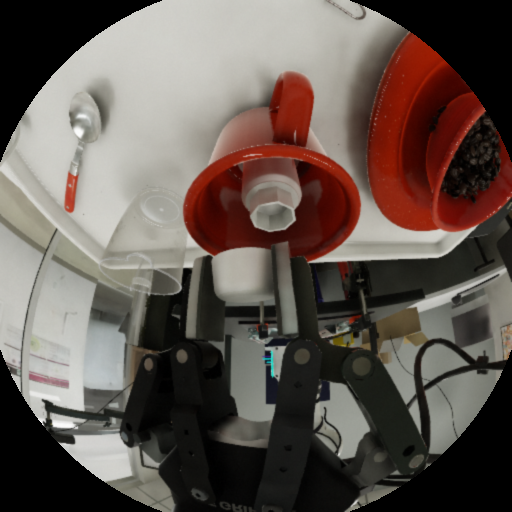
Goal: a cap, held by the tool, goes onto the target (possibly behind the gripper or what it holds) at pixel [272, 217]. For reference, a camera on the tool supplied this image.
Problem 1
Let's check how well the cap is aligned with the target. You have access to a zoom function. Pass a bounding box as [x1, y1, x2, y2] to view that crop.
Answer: [150, 160, 330, 340]
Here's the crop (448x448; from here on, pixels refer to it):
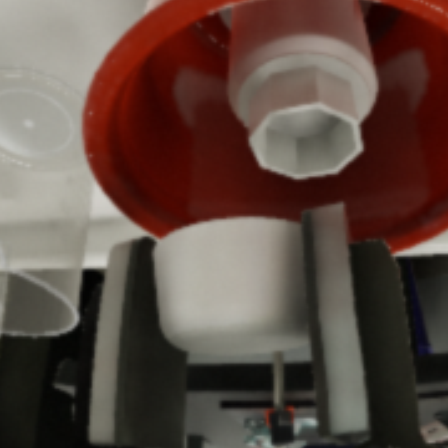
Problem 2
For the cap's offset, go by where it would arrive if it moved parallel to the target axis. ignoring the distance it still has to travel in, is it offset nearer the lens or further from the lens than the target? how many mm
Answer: nearer the lens, 3.5 mm
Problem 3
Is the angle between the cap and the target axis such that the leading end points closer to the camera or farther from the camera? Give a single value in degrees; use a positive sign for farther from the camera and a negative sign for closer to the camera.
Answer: -8
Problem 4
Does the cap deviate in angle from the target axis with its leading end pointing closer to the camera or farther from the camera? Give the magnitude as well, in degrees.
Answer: closer, 8°
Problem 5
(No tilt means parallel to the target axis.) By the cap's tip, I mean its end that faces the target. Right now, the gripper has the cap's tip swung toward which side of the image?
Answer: Left
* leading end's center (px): (240, 253)
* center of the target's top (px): (305, 144)
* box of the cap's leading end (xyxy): [153, 217, 325, 279]
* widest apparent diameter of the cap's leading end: 173 px
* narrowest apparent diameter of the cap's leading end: 61 px
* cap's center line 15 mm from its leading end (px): (244, 333)
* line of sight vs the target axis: 49°
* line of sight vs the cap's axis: 70°
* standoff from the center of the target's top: 29.3 mm
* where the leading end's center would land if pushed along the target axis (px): (243, 135)
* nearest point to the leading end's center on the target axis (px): (313, 261)
